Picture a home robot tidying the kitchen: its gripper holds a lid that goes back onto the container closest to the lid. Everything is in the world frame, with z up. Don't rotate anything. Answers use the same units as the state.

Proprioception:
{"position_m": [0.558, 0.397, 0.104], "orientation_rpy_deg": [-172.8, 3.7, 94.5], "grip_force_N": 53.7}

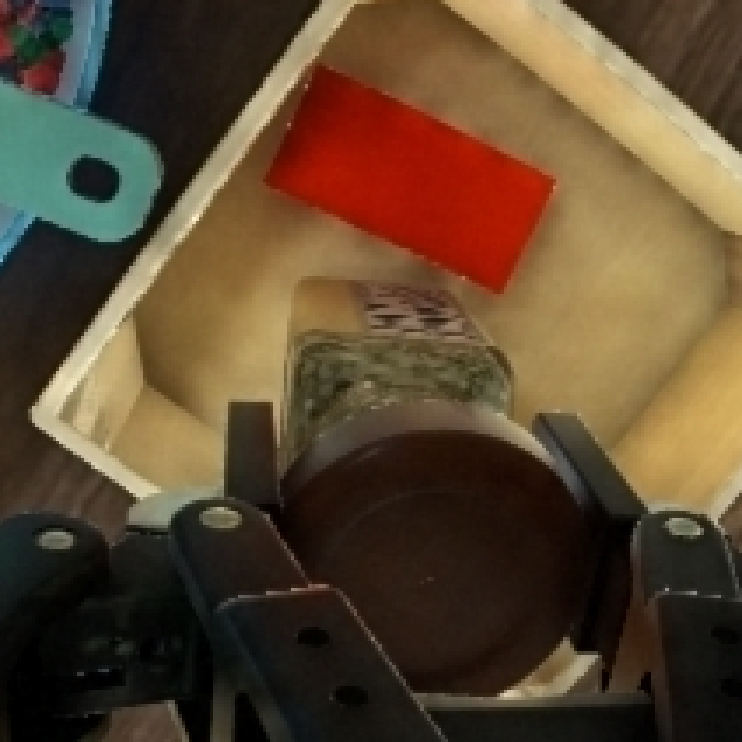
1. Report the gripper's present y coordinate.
0.397 m
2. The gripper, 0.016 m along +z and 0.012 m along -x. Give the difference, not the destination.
[-0.012, 0.000, 0.016]
